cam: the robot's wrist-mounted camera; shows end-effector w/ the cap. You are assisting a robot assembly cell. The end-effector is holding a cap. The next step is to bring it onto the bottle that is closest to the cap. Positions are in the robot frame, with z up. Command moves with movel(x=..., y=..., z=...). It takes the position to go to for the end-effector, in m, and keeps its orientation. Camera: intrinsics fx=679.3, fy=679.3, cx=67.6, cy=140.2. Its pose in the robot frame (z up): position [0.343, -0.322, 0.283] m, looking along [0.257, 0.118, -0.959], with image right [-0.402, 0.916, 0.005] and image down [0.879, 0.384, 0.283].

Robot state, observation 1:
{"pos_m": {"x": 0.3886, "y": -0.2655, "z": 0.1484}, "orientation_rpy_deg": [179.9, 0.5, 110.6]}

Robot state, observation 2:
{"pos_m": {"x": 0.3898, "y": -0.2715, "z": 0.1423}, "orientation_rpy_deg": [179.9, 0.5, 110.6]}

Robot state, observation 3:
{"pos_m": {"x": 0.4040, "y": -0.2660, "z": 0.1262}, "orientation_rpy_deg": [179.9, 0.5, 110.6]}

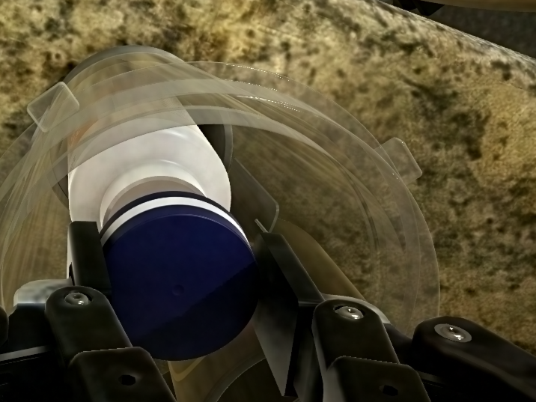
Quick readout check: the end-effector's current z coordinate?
0.1262 m
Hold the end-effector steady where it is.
movel(x=0.4040, y=-0.2660, z=0.1262)
